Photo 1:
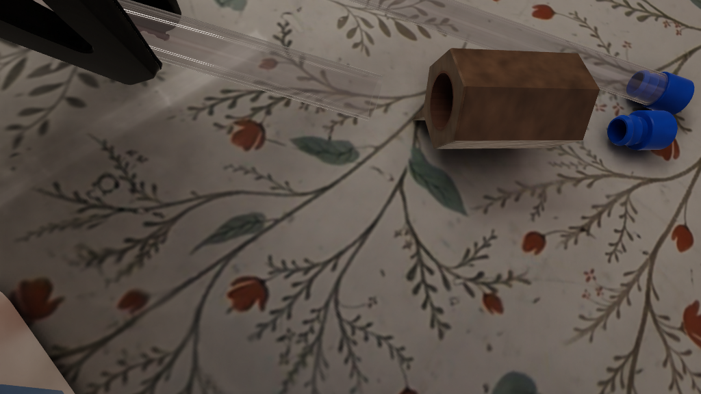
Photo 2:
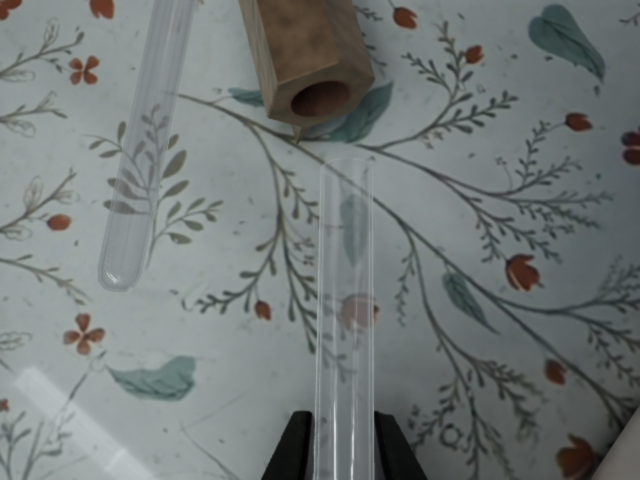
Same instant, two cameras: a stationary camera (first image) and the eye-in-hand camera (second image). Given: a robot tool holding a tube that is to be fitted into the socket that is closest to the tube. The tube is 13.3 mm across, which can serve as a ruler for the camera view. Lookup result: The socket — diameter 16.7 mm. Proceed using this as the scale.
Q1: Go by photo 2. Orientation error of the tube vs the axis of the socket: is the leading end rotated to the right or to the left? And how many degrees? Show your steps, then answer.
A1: Leading end at (346, 168)
50 mm back along its center line: (344, 373)
If it were straight, that would be at (401, 365)
The difference has a component of 55.4 px to the left
At about 4.31 px/mm, that's 55.4 / 4.31 = 12.9 mm
Its back end leans asin(12.9 / 50) = 15° that way, so its leading end points to the right
Final answer: 15° right
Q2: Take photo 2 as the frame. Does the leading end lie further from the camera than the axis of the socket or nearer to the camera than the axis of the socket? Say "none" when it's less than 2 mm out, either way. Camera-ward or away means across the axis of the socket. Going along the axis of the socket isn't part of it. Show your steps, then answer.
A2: Photo 2: leading end at (346, 168), socket at (320, 100)
Photo 1: leading end at (374, 98), socket at (441, 101)
Let g be the gap along the axis, d the offset away from photo 2's camera, and s the offset to the right in photo 2
s ≈ 1.9 mm
In photo 2 it looks 17.9 mm out along the axis: 0.88 g + 0.48 d = 17.9
In photo 1 it looks -0.5 mm across the axis (down is positive): 0.66 d + 0.75 s = -0.5
Solving: g = 21.9 mm, d = -2.9 mm
Final answer: Nearer
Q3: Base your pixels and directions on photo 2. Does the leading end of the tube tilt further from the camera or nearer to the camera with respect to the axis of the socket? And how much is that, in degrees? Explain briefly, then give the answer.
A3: If it were straight, the tube would be seen about 72° from end-on
It's seen about 67° from end-on
Its back end leans 72 - 67 = 5° nearer to the camera, so its leading end points further from the camera
Final answer: 5° further
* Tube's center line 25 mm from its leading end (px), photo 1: (290, 73)
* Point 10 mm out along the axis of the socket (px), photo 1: (410, 100)
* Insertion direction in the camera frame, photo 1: [0.98, -0.03, 0.20]
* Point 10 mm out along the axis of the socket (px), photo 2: (329, 133)
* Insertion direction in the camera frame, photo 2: [-0.25, -0.96, 0.16]
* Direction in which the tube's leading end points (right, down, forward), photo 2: [0.02, -0.97, 0.22]
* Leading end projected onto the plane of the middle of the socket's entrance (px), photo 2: (325, 92)
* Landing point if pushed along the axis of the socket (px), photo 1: (445, 99)
